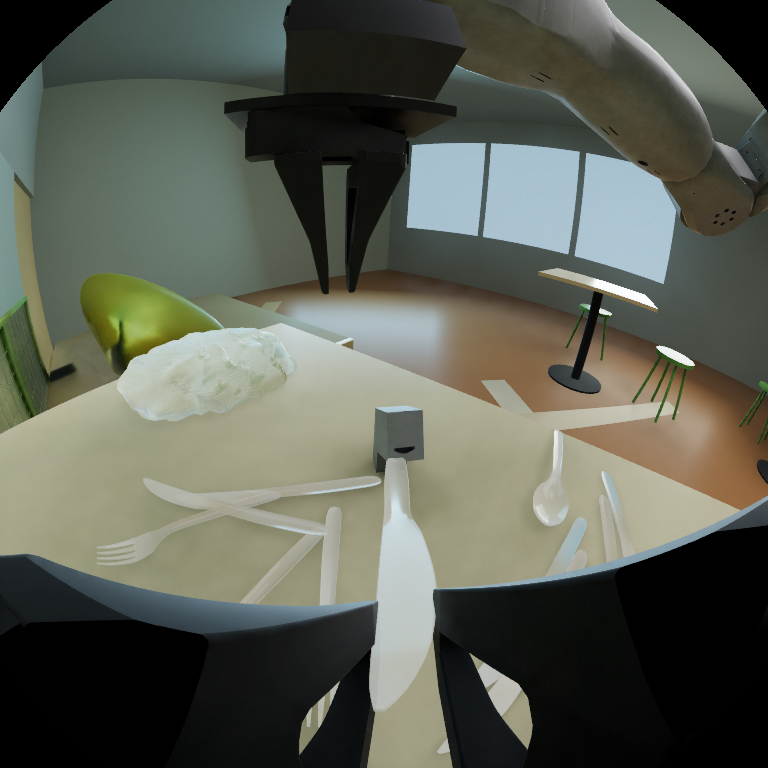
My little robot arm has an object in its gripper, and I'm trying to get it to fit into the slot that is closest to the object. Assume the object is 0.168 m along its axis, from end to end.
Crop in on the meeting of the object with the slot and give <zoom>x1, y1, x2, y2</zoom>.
<zoom>340, 430, 440, 530</zoom>
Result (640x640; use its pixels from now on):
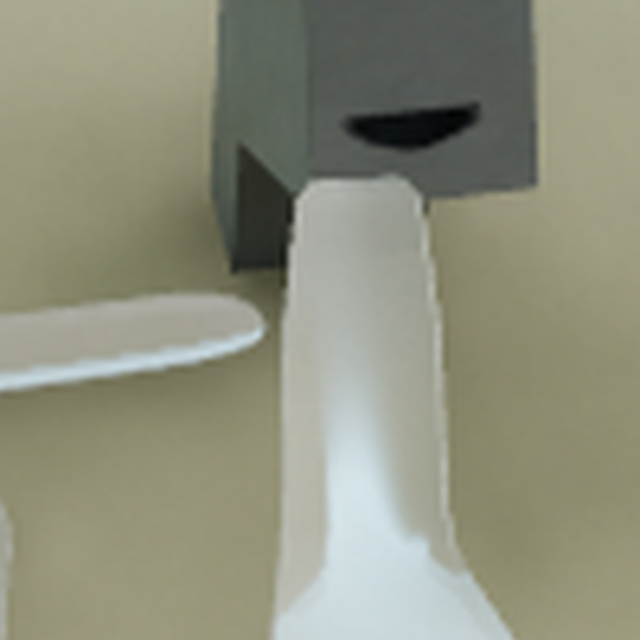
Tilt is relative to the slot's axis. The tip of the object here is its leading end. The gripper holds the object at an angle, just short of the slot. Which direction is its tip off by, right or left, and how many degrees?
Right, 15 degrees
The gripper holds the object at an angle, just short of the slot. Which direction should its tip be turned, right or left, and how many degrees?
Left, 15 degrees
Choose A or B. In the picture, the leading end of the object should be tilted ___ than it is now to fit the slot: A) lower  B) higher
A
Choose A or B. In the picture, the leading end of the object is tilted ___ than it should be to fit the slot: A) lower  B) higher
B
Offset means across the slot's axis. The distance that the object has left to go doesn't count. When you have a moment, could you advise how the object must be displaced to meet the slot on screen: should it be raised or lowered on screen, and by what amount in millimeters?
Raised, 3 mm
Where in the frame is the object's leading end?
(357, 182)
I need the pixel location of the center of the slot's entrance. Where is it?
(413, 130)
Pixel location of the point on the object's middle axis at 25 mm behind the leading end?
(361, 259)
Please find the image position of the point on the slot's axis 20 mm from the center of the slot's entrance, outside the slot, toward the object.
(474, 173)
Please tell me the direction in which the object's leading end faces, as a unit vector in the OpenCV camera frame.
[0.02, -0.05, 1.00]
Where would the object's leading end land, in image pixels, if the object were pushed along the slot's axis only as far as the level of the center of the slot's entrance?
(330, 159)
